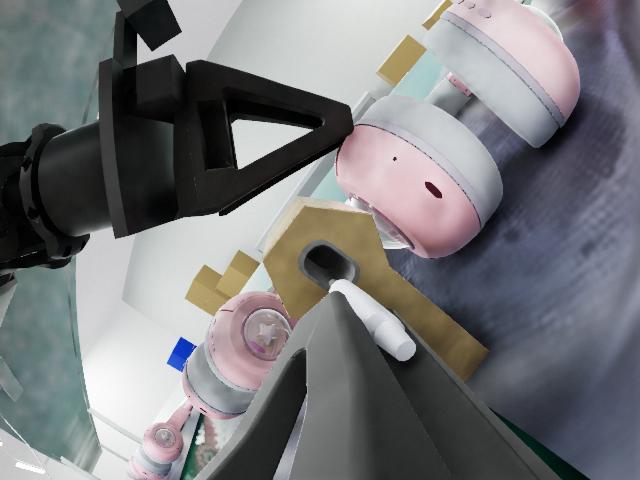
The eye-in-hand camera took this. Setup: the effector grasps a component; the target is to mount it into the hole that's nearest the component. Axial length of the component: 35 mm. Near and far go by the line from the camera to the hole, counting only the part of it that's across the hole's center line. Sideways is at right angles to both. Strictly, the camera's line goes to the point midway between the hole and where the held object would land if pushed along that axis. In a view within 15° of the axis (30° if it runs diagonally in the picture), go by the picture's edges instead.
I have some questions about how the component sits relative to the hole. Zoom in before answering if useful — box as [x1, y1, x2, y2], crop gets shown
[240, 210, 450, 420]
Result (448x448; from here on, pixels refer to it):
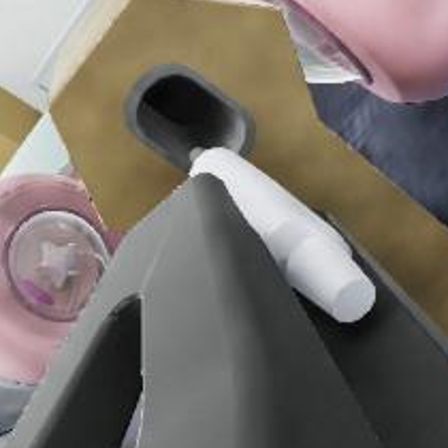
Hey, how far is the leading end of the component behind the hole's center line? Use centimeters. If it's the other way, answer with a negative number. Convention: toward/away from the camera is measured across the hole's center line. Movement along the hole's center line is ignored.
0.6
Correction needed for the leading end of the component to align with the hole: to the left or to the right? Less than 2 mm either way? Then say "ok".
ok
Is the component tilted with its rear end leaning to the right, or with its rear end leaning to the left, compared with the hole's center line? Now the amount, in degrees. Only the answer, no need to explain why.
right, 8°
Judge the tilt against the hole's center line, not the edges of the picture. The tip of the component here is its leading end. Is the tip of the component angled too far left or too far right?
Too far left
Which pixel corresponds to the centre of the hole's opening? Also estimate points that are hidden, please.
(191, 124)
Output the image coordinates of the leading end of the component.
(215, 168)
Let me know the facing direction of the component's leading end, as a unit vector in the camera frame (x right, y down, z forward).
[-0.25, -0.15, 0.96]
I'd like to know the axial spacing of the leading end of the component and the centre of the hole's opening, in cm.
0.3 cm
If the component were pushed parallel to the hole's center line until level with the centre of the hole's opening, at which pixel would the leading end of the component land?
(211, 160)
